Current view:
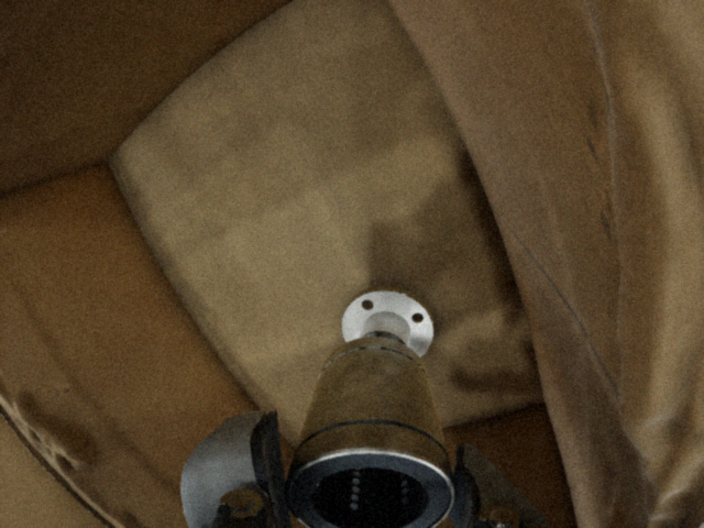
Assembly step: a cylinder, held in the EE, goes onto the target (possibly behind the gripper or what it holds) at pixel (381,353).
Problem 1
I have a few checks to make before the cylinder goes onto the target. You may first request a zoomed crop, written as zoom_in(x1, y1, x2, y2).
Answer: zoom_in(200, 218, 510, 528)
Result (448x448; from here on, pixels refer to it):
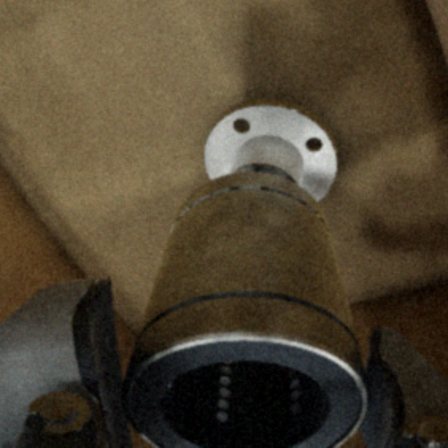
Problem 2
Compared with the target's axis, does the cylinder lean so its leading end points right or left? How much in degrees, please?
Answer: 7 deg left
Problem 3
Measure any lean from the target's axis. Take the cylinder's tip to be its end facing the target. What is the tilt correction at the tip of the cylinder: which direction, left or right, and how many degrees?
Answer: Right, 7°
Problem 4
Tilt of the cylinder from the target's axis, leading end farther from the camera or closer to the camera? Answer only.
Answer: Farther
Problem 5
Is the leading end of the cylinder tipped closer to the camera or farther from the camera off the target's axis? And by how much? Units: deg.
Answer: 12 deg farther
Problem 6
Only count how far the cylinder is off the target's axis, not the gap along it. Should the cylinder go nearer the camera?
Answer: No
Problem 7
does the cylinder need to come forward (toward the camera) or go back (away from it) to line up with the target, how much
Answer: back, 2 mm
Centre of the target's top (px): (261, 195)
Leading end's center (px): (249, 241)
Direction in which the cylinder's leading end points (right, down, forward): [0.07, -0.21, 0.98]
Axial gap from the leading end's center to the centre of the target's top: 27 mm
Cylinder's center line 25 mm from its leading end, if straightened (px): (234, 299)
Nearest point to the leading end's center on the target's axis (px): (249, 245)
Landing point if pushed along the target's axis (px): (262, 191)
